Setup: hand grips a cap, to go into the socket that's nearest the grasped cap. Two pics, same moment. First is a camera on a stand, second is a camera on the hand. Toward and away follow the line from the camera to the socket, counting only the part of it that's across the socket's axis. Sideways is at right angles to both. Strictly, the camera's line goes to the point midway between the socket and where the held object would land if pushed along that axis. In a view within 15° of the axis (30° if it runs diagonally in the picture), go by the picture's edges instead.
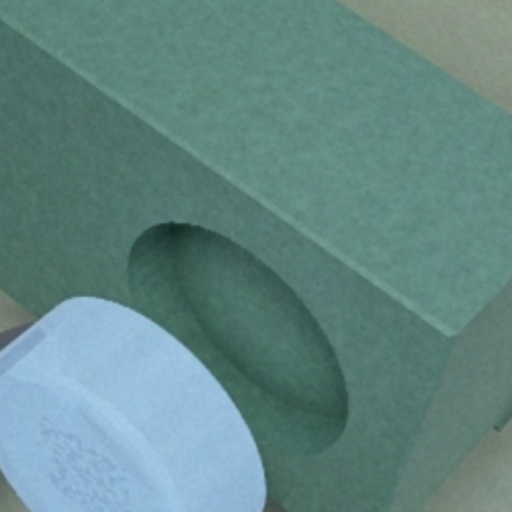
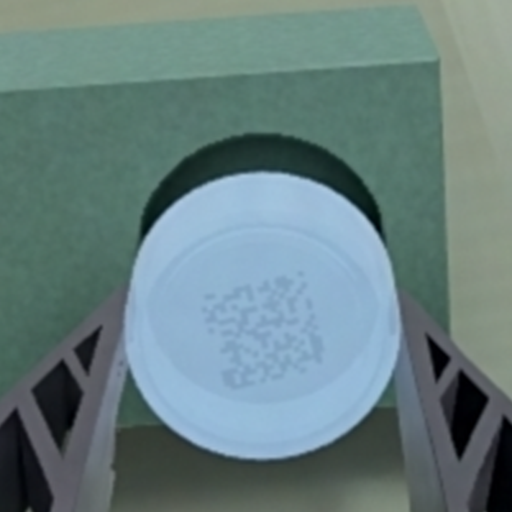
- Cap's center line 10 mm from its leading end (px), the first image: (92,471)
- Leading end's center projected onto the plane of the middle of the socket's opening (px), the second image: (262,252)
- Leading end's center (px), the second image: (263,296)
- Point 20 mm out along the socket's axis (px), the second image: (262,315)
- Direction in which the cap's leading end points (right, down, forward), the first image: [0.61, -0.57, 0.55]
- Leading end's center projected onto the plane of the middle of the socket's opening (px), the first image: (234,344)
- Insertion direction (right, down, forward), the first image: [0.60, -0.59, 0.54]
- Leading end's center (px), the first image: (154,417)
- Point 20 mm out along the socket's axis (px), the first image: (117,448)
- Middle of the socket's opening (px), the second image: (262,251)
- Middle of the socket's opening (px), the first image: (234,343)

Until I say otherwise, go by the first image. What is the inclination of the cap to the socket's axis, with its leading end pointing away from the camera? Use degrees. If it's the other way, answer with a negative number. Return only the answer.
+1
